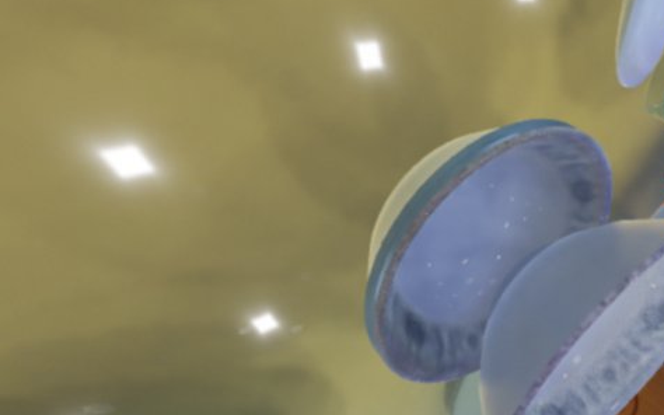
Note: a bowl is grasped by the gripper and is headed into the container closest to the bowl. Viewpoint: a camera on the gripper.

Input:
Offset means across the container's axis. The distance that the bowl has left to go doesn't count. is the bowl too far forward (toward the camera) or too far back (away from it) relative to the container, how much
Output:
too far back, 11.2 mm
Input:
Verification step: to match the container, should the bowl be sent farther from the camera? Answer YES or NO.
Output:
NO
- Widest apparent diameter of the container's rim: 294 px
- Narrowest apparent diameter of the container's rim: 152 px
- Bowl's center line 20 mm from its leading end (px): (569, 322)
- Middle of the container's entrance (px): (517, 278)
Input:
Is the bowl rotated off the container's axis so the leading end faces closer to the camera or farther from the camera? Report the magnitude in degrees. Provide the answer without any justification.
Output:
6.0 degrees farther
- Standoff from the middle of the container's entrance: 5.9 mm
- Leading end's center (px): (536, 294)
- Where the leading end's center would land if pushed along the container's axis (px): (527, 286)
